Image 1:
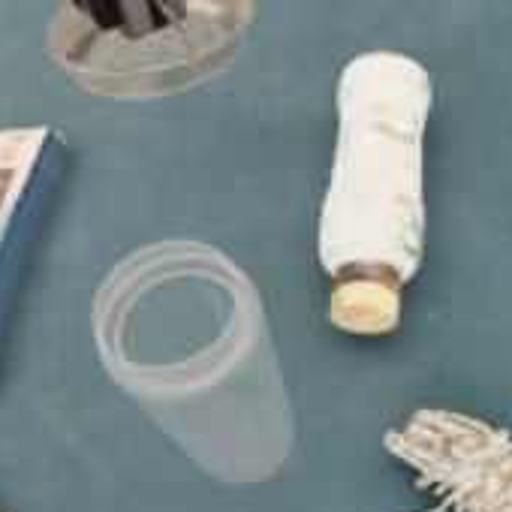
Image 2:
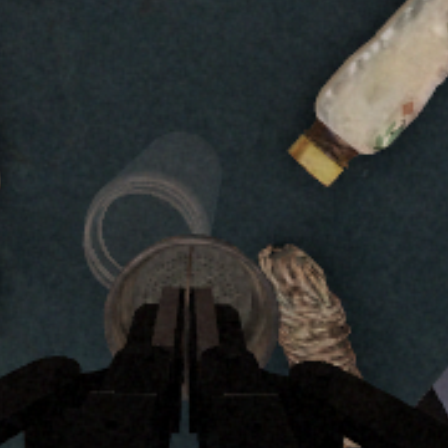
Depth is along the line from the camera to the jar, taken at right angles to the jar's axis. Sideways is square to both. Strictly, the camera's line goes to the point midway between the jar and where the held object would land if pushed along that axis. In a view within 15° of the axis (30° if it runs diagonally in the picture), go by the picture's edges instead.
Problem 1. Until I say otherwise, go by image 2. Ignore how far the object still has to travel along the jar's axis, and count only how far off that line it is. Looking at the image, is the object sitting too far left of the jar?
No

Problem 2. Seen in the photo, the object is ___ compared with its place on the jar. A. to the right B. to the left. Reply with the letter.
A

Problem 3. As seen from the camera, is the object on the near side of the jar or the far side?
near

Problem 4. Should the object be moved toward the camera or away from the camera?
away from the camera

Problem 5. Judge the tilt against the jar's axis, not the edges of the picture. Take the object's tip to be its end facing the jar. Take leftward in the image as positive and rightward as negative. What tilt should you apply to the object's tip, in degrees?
-5.4°

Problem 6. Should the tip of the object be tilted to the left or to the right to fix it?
The tip should be tilted to the right.

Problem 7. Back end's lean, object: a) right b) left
a
